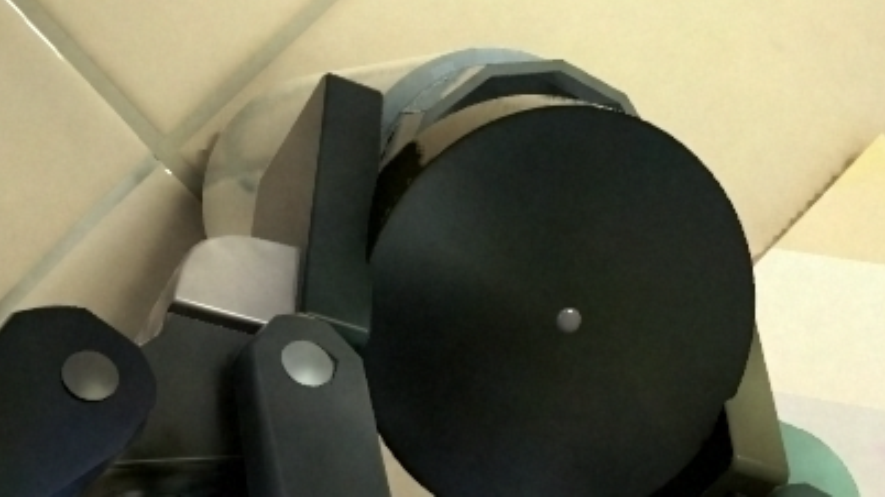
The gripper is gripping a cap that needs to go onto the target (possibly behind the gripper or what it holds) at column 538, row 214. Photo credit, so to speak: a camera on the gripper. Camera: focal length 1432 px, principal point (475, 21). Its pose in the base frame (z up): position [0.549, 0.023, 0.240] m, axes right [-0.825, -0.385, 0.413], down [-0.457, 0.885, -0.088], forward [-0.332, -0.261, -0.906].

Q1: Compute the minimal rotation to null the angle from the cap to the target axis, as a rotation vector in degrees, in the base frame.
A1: [10, -2, 0]

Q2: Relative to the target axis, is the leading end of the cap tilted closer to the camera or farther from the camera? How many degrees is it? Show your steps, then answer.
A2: Leading end at (526, 292)
10 mm back along its center line: (559, 314)
If it were straight, that would be at (569, 301)
The difference has a component of 7.4 px closer to the camera
At about 8.49 px/mm, that's 7.4 / 8.49 = 0.9 mm
Its back end leans asin(0.9 / 10) = 5° that way, so its leading end points farther from the camera
Answer: Farther, 5 degrees

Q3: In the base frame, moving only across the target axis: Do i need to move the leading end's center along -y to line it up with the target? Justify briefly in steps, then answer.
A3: Move down in the image ≈ -9.0 mm, along [-0.29, 0.96, 0.00]
Move farther from the camera ≈ 6.1 mm, along [-0.96, -0.29, 0.00]
y: -9.0 × 0.96 + 6.1 × -0.29 = -10.4 mm
Answer: Yes

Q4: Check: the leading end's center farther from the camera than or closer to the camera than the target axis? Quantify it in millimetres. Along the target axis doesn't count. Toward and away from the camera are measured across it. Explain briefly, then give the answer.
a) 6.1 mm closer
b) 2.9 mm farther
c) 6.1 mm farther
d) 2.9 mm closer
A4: Leading end at (526, 292), target at (538, 214)
Gap along the axis ≈ 11.5 mm
Pushed straight on, it lands at (483, 284)
Its miss has a component of 46.4 px closer to the camera
Scale that way ≈ 7.55 px/mm
Offset = 46.4 / 7.55 = 6.1 mm
Answer: a

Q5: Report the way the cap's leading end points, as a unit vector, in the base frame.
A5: [-0.04, -0.17, -0.98]

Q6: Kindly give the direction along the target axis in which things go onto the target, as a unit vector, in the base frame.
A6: [0.00, 0.00, -1.00]

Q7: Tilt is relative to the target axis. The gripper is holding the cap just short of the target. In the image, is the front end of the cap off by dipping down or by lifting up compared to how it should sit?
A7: up

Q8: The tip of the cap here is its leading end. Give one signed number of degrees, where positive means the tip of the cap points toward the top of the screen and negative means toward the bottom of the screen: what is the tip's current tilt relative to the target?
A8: 9

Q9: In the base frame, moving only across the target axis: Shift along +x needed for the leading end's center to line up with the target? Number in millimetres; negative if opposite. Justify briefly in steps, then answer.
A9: Move down in the image ≈ -9.0 mm, along [-0.29, 0.96, 0.00]
Move farther from the camera ≈ 6.1 mm, along [-0.96, -0.29, 0.00]
x: -9.0 × -0.29 + 6.1 × -0.96 = -3.2 mm
Answer: -3.2

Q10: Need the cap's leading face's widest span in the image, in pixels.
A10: 403 px

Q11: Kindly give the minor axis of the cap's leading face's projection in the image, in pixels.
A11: 366 px

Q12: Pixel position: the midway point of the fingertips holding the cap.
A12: (501, 192)

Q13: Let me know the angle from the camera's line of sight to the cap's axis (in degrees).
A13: 24 degrees

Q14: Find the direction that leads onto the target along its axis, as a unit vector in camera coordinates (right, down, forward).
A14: [-0.41, 0.09, 0.91]

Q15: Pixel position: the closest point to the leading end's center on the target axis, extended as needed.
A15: (584, 218)
